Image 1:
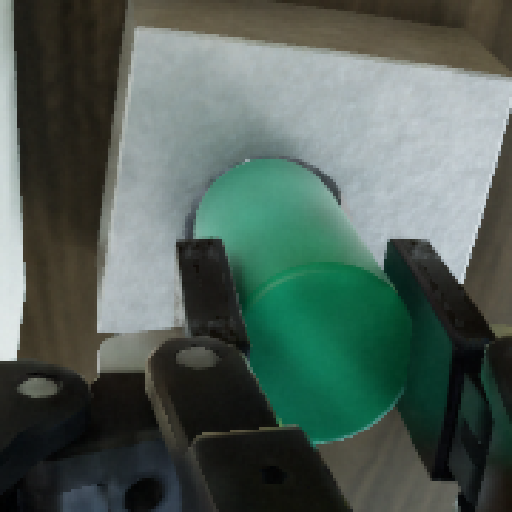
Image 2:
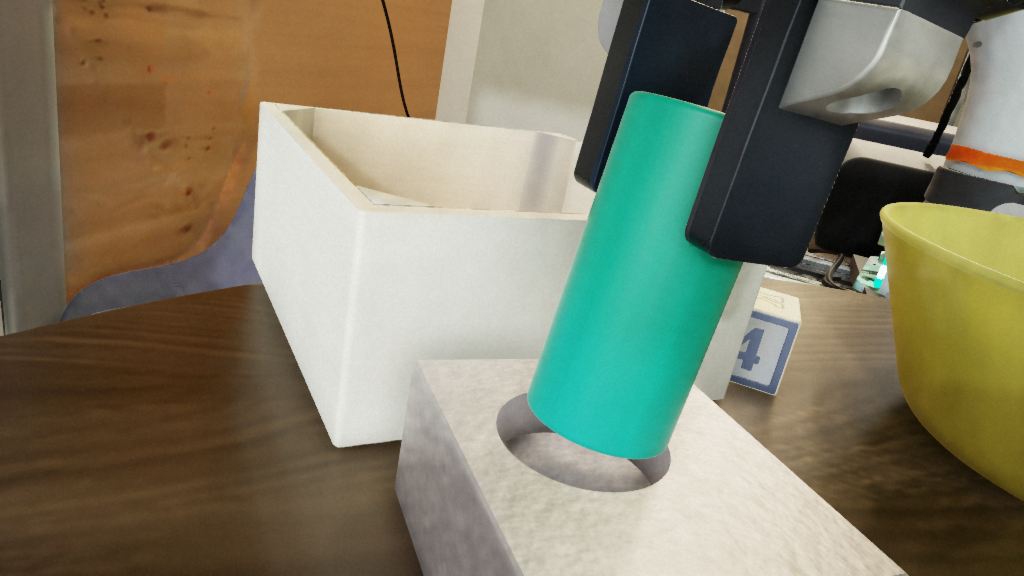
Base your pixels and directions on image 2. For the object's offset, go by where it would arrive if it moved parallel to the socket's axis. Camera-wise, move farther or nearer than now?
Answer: Nearer

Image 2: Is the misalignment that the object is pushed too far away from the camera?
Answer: Yes

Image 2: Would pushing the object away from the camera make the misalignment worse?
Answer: Yes

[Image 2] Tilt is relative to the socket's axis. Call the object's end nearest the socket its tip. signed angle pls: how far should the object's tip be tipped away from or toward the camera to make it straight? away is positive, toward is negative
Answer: +6.9°

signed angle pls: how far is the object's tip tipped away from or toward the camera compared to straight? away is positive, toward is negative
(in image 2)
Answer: -6.9°

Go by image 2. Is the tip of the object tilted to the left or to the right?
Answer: The tip is tilted to the left.

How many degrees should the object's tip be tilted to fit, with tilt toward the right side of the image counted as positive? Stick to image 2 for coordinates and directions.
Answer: 5.1°

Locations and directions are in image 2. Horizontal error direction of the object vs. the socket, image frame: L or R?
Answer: R

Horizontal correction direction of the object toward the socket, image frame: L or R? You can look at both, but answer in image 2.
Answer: L
